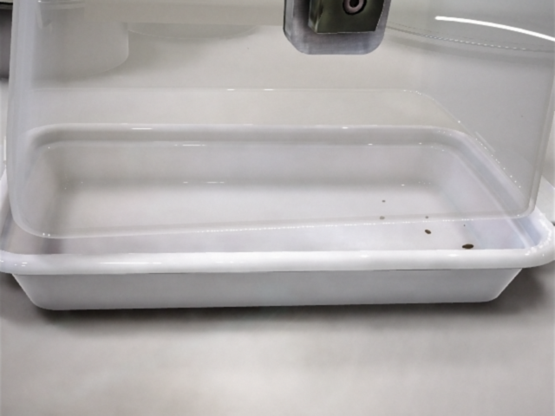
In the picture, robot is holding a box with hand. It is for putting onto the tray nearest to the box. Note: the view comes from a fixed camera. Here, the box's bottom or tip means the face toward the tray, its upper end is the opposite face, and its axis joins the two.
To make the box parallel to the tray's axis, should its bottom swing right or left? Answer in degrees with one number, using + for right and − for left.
4.2
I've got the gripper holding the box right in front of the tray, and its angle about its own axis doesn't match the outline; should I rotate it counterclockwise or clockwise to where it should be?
Rotate it 9.2° clockwise.
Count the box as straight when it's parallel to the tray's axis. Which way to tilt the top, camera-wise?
Away from the camera.
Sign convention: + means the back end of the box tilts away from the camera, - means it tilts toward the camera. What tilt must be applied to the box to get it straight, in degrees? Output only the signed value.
+5.7
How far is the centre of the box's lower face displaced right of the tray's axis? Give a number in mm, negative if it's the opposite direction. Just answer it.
-0.4
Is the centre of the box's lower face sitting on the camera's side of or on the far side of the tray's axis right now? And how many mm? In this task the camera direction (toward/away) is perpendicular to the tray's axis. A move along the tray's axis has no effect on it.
Far side, 0.7 mm
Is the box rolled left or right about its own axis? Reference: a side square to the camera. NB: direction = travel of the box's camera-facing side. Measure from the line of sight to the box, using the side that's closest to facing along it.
Right
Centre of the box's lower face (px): [264, 149]
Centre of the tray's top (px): [264, 179]
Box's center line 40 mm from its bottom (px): [280, 20]
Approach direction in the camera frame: [-0.05, 0.90, 0.43]
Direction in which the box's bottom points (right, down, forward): [-0.12, 0.85, 0.52]
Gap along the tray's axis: 9.5 mm
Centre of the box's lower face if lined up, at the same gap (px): [265, 150]
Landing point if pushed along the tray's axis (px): [263, 178]
